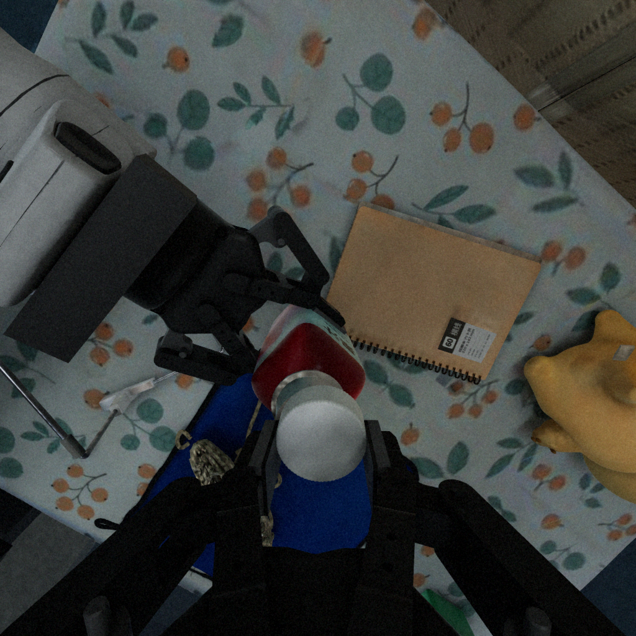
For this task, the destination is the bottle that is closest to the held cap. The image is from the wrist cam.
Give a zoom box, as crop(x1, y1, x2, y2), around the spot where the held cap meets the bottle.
crop(200, 310, 380, 490)
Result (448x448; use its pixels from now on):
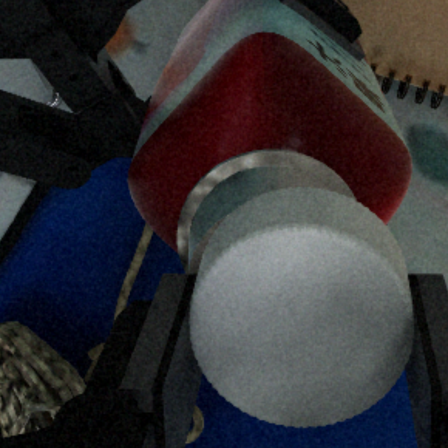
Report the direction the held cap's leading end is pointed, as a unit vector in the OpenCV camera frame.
[0.03, -0.21, 0.98]
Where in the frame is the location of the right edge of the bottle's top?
(356, 275)
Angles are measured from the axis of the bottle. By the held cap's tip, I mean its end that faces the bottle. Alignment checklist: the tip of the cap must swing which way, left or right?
left
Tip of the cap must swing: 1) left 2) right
1
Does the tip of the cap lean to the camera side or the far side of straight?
It leans to the far side, by 1.5°.
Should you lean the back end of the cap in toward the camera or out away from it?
away
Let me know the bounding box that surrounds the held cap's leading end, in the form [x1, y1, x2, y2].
[199, 185, 407, 376]
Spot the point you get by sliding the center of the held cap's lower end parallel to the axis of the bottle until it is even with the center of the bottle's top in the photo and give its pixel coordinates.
(302, 278)
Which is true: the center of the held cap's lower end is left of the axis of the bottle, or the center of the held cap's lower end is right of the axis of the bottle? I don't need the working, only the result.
right
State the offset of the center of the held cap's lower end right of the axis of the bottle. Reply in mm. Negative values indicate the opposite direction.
6
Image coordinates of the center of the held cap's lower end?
(303, 283)
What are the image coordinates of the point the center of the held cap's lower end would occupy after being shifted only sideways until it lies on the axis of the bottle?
(271, 284)
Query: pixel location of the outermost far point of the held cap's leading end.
(306, 376)
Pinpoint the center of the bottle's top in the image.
(271, 279)
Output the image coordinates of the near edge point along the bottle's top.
(268, 201)
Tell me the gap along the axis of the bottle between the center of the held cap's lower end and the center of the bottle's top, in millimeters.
2
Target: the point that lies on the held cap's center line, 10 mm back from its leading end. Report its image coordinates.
(301, 311)
